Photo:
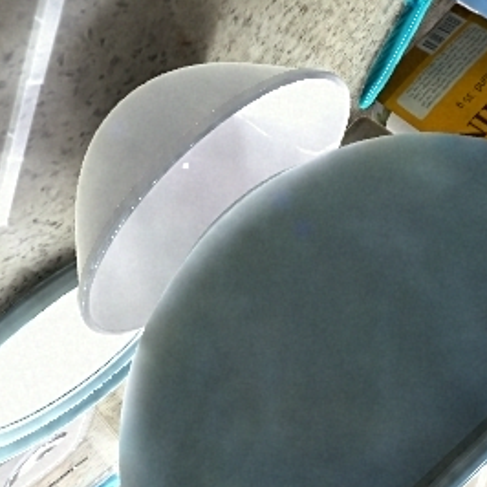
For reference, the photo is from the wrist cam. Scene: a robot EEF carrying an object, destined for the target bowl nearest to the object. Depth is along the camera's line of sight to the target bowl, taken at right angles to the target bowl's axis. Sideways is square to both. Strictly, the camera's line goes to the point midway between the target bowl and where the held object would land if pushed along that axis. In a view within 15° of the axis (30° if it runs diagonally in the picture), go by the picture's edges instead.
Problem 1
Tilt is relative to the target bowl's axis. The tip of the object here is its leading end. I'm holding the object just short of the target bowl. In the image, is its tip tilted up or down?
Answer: Up
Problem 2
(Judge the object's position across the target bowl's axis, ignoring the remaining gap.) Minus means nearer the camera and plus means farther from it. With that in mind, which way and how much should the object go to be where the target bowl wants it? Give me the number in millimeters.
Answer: +5.0 mm
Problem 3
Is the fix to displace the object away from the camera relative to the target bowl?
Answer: Yes
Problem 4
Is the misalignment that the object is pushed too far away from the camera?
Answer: No
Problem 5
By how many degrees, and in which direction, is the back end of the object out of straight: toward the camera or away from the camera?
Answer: 10.8°, toward the camera
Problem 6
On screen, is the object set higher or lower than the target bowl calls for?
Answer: higher
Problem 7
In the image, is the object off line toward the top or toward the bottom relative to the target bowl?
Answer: Toward the top
